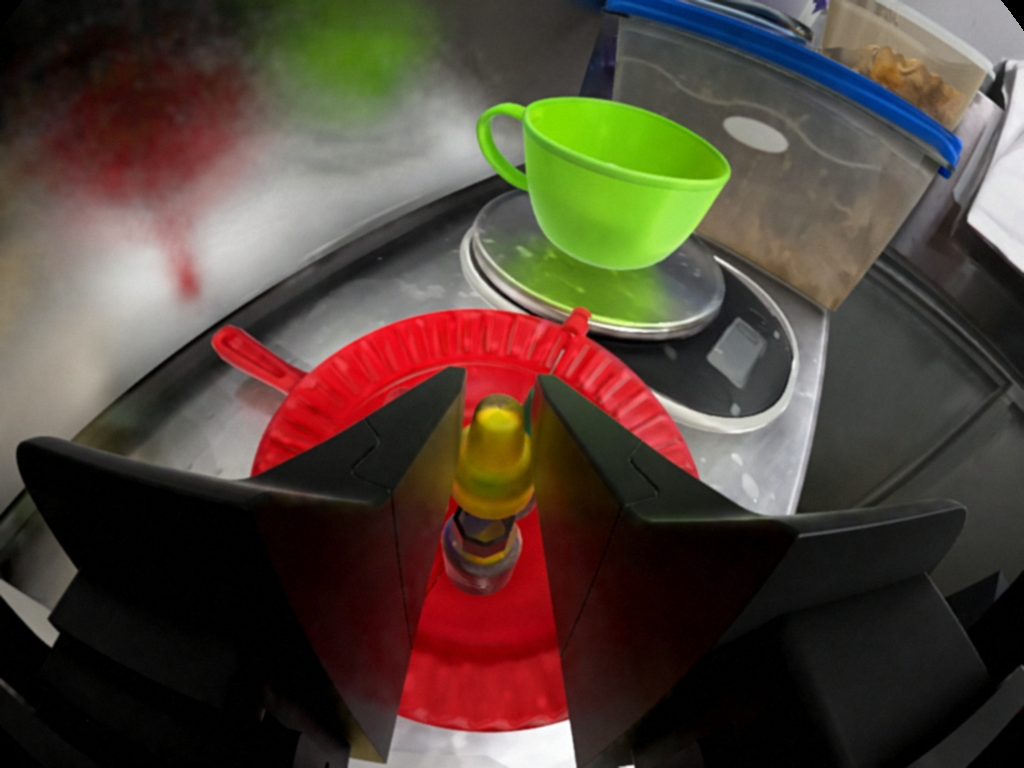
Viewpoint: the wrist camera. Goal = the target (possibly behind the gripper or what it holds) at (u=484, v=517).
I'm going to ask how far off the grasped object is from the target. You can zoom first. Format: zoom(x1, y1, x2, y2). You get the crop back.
zoom(390, 370, 600, 580)
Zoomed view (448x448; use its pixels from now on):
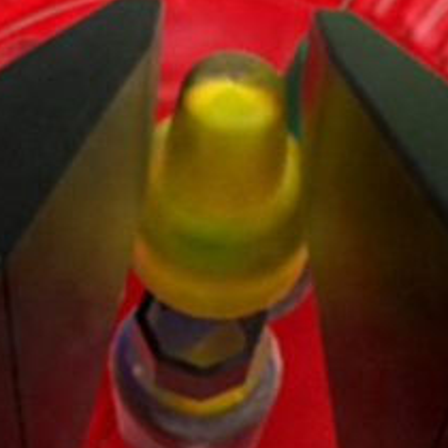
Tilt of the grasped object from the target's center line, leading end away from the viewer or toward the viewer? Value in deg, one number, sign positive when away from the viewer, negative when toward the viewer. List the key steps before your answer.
Leading end at (215,239)
30 mm back along its center line: (235,92)
If it were straight, that would be at (235,94)
The difference has a component of 2.0 px away from the viewer
At about 9.17 px/mm, that's 2.0 / 9.17 = 0.2 mm
Its top leans asin(0.2 / 30) = 0° that way
=> 0
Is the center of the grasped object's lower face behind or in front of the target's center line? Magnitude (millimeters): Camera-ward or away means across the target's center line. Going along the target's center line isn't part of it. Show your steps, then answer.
Leading end at (215,239), target at (201,315)
Gap along the axis ≈ 10.9 mm
Pushed straight on, it lands at (209,276)
Its miss has a component of 39.5 px away from the viewer
Scale that way ≈ 7.27 px/mm
Offset = 39.5 / 7.27 = 5.4 mm
=> 5.4 mm behind
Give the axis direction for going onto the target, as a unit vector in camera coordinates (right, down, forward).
[-0.10, 0.62, 0.77]
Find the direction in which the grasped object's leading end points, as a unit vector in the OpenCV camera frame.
[-0.10, 0.63, 0.77]
